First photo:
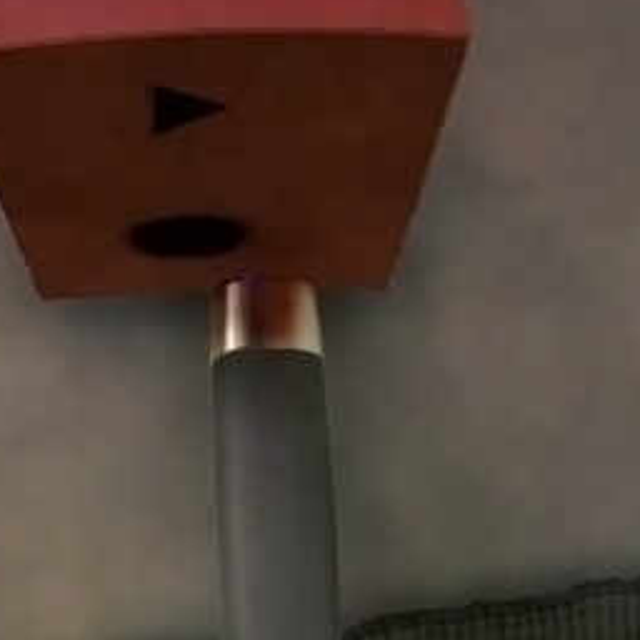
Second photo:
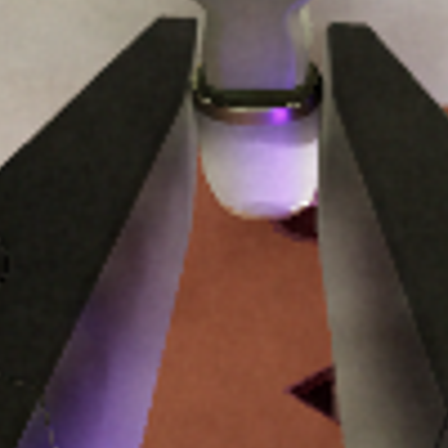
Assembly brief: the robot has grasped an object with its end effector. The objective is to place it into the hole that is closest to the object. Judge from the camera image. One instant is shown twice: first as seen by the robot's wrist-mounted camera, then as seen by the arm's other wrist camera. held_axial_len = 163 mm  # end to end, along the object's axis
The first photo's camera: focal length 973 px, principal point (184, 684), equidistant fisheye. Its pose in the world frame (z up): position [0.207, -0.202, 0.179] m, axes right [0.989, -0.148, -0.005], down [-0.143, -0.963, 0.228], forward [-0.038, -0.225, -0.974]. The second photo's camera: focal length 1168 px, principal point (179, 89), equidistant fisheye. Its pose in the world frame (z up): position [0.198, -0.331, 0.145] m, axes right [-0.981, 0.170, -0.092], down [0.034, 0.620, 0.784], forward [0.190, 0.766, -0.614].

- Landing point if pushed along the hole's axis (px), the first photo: (258, 233)
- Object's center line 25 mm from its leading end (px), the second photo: (263, 165)
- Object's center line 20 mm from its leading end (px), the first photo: (270, 416)
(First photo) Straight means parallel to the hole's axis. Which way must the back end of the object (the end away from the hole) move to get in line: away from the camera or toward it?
Away from the camera
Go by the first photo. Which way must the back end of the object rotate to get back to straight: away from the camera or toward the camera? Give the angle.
Away from the camera, 8°
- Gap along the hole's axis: 9 mm
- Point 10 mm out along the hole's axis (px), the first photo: (190, 298)
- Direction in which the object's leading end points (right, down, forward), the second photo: [0.08, 0.23, 0.97]
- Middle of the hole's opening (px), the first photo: (188, 238)
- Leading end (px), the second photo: (264, 191)
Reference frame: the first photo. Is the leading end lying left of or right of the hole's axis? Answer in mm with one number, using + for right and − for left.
10
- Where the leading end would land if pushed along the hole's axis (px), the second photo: (264, 207)
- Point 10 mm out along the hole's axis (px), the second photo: (328, 187)
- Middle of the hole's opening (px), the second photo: (325, 204)
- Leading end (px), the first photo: (262, 291)
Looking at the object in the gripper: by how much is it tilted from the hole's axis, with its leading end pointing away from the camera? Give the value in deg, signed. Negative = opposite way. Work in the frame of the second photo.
8
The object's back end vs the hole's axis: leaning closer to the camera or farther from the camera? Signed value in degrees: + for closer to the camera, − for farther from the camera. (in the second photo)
8
